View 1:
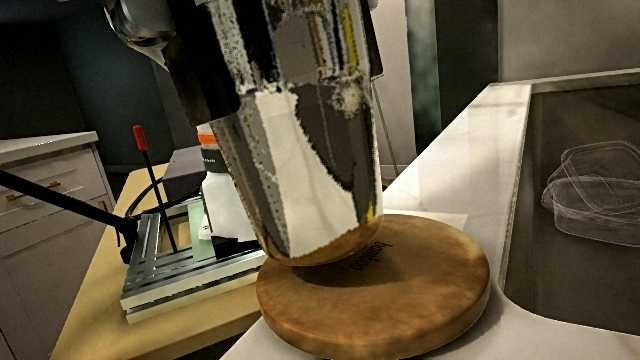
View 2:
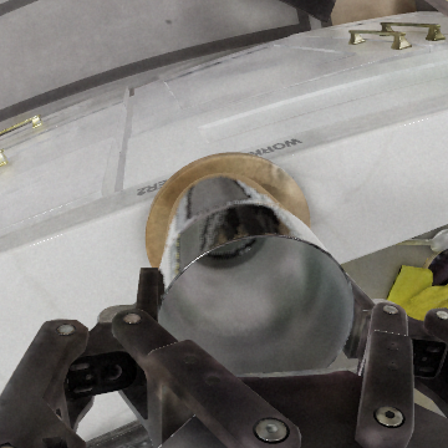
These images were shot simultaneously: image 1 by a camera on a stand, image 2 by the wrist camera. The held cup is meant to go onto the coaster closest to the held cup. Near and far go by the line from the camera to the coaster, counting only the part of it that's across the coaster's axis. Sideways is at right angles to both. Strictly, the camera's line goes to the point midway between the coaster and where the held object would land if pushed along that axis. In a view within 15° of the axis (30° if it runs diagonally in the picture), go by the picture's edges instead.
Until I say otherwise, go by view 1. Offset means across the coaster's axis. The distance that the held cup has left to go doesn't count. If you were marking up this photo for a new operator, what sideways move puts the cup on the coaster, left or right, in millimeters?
Right, 16.7 mm
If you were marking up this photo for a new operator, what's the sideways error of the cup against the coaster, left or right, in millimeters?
Left, 16.7 mm
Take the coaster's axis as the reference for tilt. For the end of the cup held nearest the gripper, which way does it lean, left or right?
left
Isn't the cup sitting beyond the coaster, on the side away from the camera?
Yes
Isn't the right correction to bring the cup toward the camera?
Yes
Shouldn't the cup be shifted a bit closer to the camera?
Yes
